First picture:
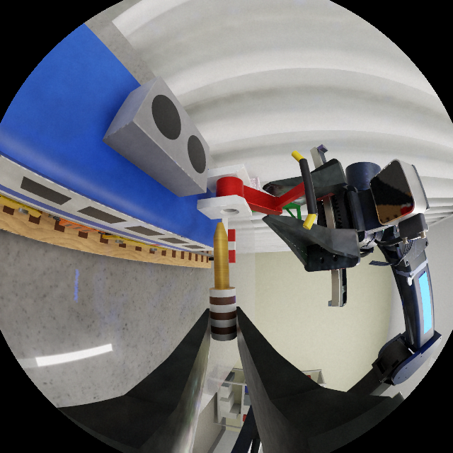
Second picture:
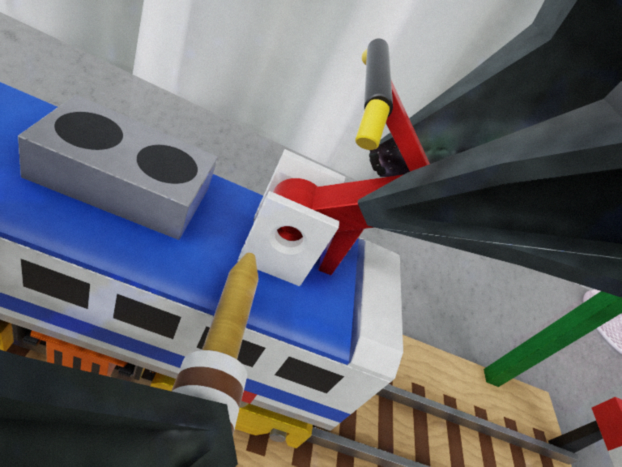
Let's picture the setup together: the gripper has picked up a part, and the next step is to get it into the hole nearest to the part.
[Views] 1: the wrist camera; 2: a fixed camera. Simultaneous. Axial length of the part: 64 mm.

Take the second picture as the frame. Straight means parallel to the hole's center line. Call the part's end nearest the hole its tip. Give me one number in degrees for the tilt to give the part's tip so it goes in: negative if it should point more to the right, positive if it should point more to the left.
-2°

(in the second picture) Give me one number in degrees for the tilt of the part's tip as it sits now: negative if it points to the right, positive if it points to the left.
+2°

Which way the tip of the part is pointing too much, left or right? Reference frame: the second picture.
It points too much to the left.

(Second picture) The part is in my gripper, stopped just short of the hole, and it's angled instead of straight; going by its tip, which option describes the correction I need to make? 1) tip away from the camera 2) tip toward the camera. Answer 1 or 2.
2

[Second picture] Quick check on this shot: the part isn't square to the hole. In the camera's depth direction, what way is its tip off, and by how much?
Away from the camera, 3°

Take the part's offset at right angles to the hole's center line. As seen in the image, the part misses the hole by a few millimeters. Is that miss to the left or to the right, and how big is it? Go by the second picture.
To the left, 9.0 mm

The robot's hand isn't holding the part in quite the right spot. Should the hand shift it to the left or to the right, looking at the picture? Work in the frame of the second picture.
It should shift it to the right.
